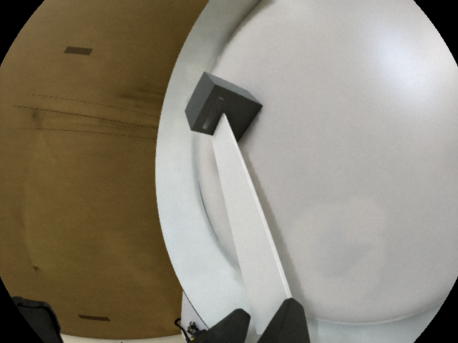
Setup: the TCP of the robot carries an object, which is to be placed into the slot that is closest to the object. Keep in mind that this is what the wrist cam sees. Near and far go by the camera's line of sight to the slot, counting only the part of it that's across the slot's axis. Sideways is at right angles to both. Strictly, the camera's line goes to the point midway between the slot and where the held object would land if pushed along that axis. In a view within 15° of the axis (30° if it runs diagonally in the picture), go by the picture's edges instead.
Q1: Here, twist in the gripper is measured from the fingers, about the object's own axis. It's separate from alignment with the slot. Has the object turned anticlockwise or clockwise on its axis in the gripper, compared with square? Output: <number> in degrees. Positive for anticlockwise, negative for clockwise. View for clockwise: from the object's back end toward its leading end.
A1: 8
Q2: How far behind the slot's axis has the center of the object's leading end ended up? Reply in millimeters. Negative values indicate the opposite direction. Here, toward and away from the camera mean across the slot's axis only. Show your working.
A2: Leading end at [217, 126], slot at [212, 113]
Gap along the axis ≈ 1.2 mm
Pushed straight in, it lands at [217, 125]
Its miss has a component of 13.1 px away from the viewer
Scale that way ≈ 0.67 px/mm
Offset = 13.1 / 0.67 = 19.6 mm
Answer: 19.6
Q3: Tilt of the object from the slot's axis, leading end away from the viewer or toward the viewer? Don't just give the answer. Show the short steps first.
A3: If it were straight, the object would be seen about 39° from end-on
It's seen about 31° from end-on
Its back end leans 39 - 31 = 8° toward the viewer, so its leading end points away from the viewer
Answer: away
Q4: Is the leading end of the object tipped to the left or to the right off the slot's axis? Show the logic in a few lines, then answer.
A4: Leading end at [217, 126]
50 mm back along its center line: [225, 150]
If it were straight, that would be at [232, 153]
The difference has a component of 5.3 px to the left
At about 0.99 px/mm, that's 5.3 / 0.99 = 5.4 mm
Its back end leans asin(5.4 / 50) = 6° that way, so its leading end points to the right
Answer: right
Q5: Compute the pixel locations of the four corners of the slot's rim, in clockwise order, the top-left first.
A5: [218, 98], [222, 99], [206, 128], [202, 127]
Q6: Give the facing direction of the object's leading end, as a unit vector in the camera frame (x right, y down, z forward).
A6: [-0.19, -0.69, 0.70]
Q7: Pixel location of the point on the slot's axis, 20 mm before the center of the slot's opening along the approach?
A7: [217, 123]
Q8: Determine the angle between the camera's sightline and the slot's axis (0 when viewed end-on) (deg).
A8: 34
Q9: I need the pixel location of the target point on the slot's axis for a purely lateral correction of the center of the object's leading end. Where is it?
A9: [212, 114]
